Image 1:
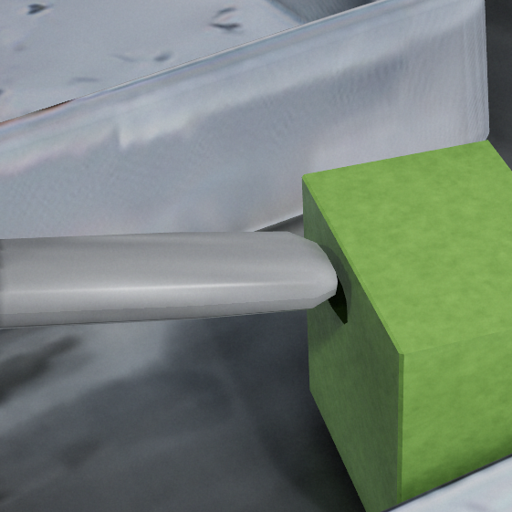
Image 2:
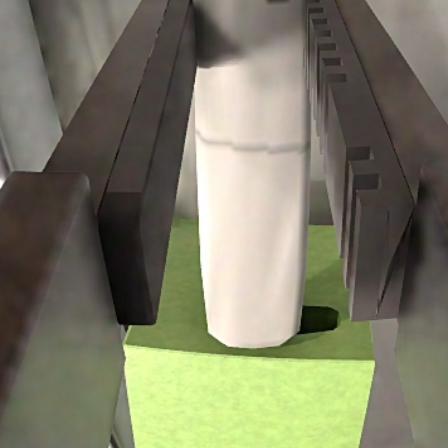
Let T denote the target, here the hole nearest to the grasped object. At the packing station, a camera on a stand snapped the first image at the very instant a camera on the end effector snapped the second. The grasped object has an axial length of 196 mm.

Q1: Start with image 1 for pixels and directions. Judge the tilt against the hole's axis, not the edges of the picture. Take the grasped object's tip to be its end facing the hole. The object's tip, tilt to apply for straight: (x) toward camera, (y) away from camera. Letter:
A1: x
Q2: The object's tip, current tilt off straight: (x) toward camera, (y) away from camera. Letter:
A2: y
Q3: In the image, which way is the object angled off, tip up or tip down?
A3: Tip down
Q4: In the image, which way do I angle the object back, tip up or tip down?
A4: Tip up
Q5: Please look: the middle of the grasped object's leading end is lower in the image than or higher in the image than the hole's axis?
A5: Higher
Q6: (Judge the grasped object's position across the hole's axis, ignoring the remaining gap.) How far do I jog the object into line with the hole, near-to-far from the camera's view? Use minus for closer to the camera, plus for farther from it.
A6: +14 mm
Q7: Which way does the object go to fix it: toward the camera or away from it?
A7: Away from the camera, 14 mm.
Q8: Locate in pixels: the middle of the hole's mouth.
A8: (330, 283)
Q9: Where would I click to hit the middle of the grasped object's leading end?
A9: (329, 268)
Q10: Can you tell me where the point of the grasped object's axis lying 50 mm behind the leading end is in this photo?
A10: (45, 280)
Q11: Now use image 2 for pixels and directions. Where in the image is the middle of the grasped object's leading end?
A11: (253, 340)
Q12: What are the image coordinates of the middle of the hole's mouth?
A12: (297, 319)
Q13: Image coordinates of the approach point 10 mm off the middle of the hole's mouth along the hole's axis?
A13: (299, 286)
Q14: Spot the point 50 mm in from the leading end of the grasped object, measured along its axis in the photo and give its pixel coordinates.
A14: (255, 166)
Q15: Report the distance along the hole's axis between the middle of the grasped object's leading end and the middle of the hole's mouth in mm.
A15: 3 mm
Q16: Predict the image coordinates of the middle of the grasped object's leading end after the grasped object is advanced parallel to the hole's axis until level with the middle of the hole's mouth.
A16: (253, 349)
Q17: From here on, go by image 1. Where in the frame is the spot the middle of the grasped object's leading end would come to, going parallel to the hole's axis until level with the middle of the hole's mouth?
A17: (344, 265)
